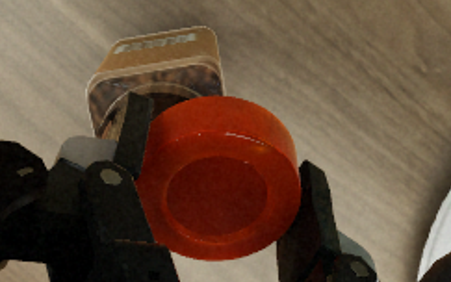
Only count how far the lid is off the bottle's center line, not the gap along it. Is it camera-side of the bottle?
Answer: Yes.
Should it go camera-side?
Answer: No.
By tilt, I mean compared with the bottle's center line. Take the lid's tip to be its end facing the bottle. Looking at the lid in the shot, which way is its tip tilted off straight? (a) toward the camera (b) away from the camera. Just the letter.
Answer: a
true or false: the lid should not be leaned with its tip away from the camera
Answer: false
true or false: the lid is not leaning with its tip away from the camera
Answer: true
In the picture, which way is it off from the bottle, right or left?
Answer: right
